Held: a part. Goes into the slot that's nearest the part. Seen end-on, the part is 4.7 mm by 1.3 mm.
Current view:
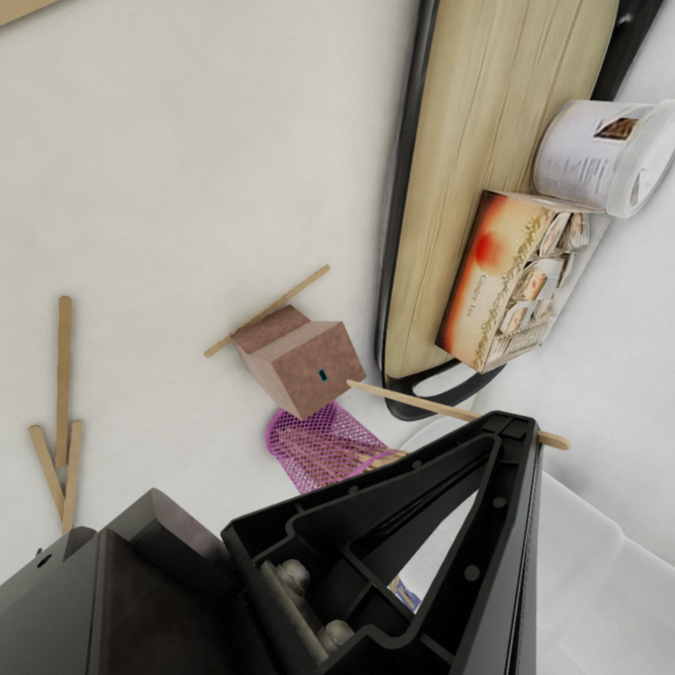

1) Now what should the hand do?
Roll the part 16° clockwise, as seen from its back end. Then guide it straight in.
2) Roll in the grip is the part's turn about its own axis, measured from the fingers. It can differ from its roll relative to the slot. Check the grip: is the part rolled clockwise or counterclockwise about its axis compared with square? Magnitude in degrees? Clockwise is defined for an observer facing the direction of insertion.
Unclear from this view: somewhere between 2° clockwise and 30° counterclockwise. I'd look again from closer, or from another side.
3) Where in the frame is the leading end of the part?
(348, 382)
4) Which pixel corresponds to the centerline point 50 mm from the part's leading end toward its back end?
(413, 401)
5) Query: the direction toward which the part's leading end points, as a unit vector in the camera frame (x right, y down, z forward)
[-0.57, -0.14, 0.81]
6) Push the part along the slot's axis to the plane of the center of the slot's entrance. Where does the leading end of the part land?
(322, 375)
